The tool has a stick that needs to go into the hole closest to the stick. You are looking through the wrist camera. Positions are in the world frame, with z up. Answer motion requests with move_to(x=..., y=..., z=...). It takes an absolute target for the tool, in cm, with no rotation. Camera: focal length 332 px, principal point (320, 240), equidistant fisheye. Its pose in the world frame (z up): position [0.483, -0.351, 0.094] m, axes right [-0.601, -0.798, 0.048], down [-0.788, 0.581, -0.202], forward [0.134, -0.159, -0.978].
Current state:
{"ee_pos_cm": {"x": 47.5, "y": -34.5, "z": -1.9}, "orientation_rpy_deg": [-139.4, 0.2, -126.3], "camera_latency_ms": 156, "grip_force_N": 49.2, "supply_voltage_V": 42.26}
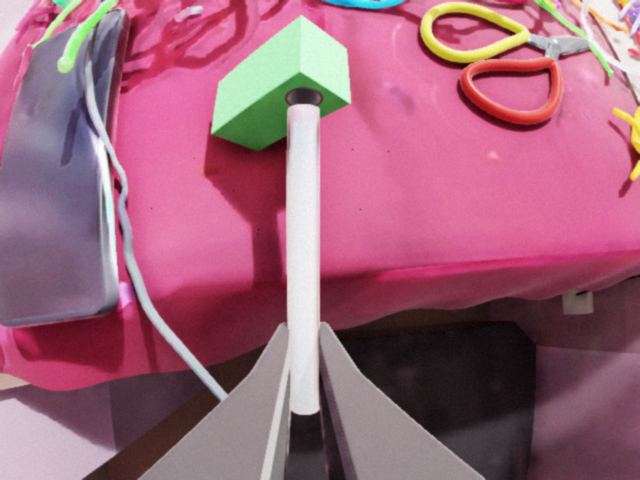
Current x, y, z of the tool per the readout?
{"x": 47.5, "y": -34.5, "z": -1.9}

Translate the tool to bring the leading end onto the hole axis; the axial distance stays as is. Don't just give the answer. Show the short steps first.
Now at {"x": 47.5, "y": -34.5, "z": -1.9}
Move by {"x": 0.0, "y": 0.0, "z": -0.2}
x: 47.5 + 0.0 = 47.5
y: -34.5 + 0.0 = -34.5
z: -1.9 - 0.2 = -2.1
Answer: move_to(x=47.5, y=-34.5, z=-2.1)
